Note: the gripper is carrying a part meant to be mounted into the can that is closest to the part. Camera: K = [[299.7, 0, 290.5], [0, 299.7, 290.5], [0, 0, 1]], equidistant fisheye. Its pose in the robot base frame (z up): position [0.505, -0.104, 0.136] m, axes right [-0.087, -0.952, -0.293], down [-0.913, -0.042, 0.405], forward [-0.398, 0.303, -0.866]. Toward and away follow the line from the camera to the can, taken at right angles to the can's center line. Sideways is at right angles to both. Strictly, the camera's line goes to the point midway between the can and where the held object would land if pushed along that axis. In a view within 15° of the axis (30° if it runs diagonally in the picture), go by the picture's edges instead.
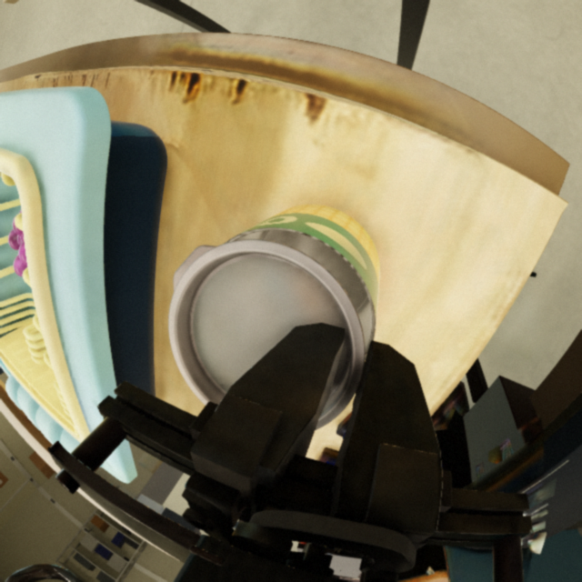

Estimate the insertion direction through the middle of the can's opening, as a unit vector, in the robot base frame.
[0.00, 0.00, -1.00]

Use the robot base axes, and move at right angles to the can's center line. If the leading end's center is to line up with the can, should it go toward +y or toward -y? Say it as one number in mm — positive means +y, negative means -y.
-1.8

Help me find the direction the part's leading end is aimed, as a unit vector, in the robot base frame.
[-0.19, 0.02, -0.98]

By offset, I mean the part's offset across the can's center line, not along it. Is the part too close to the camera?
No.

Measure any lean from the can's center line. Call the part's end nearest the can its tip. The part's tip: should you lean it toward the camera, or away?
toward

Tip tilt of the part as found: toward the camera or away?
As found, the tip is tilted 10° away from the camera.
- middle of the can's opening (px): [281, 318]
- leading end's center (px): [265, 340]
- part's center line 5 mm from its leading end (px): [259, 346]
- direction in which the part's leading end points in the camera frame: [0.29, -0.23, 0.93]

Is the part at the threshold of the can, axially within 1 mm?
no
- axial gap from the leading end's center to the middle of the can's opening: 11.9 mm
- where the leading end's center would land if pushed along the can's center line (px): [277, 322]
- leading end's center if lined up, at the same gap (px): [269, 336]
